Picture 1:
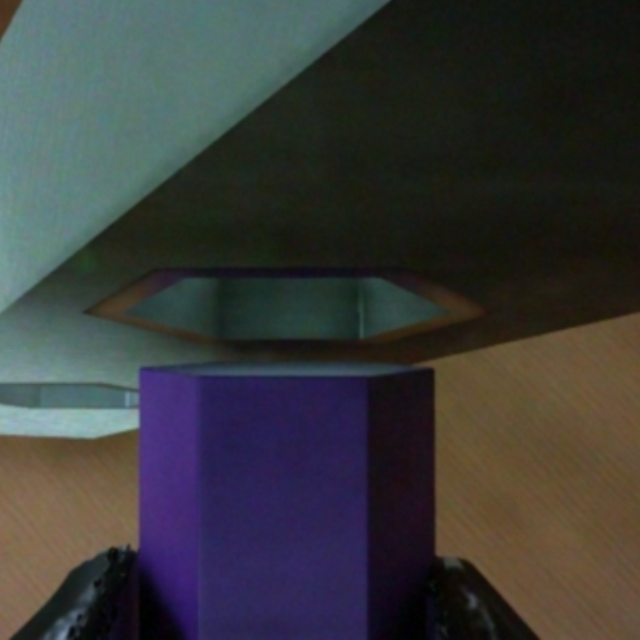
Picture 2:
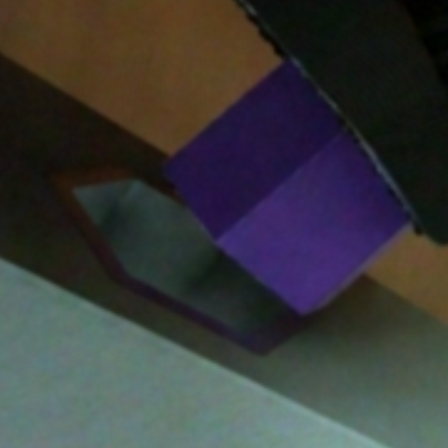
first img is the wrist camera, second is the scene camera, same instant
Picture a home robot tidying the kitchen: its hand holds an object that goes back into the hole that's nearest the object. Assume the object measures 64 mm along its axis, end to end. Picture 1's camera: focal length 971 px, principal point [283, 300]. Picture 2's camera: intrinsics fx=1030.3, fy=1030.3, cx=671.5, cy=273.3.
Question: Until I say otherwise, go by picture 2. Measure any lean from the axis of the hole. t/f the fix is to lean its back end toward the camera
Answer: true
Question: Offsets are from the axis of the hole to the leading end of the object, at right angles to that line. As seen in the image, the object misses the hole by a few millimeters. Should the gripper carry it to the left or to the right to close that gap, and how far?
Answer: To the left, 4 mm
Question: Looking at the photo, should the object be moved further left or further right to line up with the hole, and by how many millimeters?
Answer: Further left, 4 mm
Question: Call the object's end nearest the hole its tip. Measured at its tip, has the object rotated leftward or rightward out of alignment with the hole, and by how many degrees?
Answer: Leftward, 8°
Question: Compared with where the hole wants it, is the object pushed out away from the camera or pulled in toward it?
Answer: Pushed out
